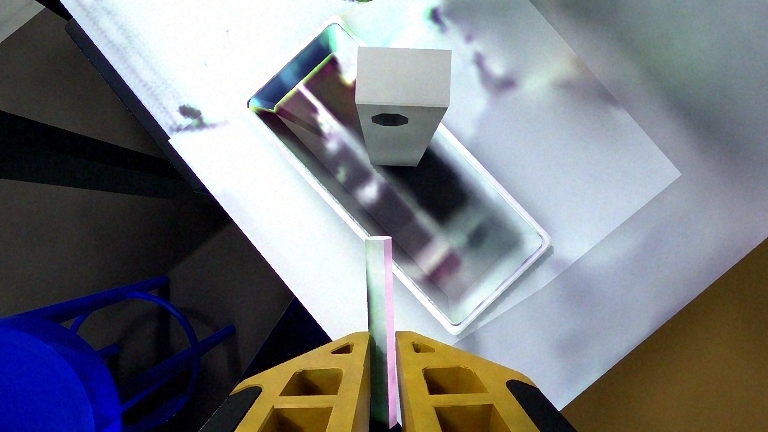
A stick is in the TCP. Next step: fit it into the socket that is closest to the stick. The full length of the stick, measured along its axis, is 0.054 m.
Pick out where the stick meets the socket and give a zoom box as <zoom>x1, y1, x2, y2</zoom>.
<zoom>260, 90, 560, 390</zoom>
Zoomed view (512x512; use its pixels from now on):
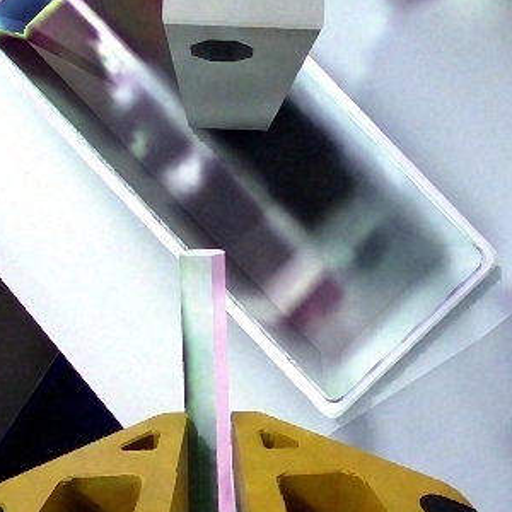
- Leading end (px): (201, 252)
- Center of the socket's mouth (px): (221, 51)
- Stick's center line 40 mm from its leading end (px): (209, 483)
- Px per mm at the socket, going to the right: 6.1
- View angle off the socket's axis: 71°
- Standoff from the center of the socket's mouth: 32.9 mm
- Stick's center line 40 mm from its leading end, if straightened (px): (191, 497)
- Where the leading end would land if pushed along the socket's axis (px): (210, 55)
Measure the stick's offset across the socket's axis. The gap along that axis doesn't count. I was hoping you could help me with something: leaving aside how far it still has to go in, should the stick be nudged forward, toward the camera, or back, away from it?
forward
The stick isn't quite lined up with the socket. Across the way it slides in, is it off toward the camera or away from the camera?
away
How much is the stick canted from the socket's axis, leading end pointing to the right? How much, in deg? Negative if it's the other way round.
-4
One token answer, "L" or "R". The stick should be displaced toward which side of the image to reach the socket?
R
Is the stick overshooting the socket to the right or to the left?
left
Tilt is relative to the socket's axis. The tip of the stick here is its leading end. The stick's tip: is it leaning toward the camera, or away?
toward
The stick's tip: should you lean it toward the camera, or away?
away
